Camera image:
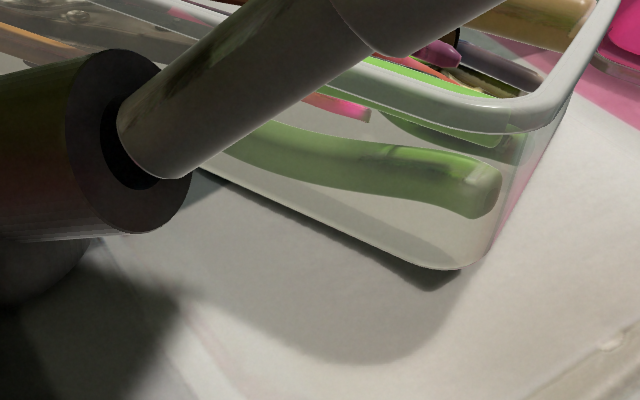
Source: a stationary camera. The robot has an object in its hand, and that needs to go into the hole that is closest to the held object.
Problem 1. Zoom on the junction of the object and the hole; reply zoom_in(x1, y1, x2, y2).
zoom_in(70, 0, 460, 390)
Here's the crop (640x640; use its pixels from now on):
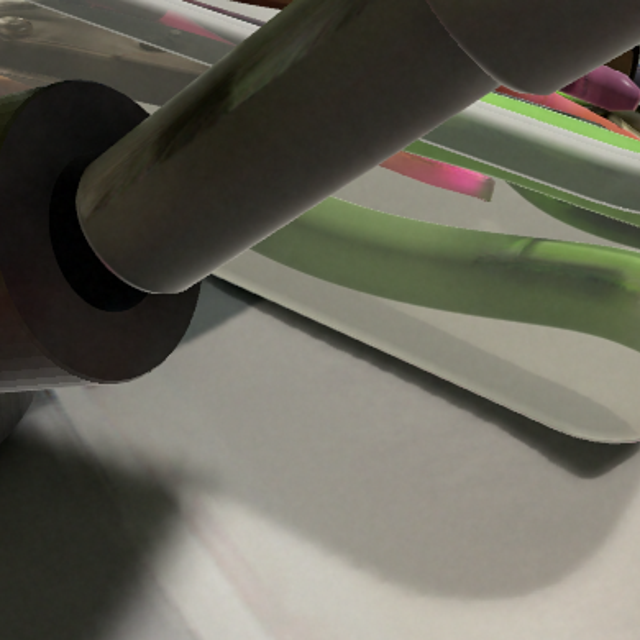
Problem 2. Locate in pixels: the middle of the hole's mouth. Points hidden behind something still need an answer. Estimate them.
(108, 231)
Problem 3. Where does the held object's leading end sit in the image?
(135, 230)
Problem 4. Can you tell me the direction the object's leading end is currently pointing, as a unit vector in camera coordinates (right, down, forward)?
[-0.76, 0.43, 0.48]
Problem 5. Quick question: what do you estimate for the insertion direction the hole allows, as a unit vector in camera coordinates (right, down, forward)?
[-0.88, 0.08, 0.48]
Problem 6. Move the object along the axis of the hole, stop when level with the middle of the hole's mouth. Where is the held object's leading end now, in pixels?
(109, 234)
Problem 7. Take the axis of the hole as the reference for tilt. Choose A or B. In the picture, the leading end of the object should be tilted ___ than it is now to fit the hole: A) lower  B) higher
B
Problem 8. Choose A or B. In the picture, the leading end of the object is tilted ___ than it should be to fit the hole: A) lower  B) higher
A
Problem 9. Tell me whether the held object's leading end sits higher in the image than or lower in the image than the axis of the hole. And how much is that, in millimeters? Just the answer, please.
0 mm
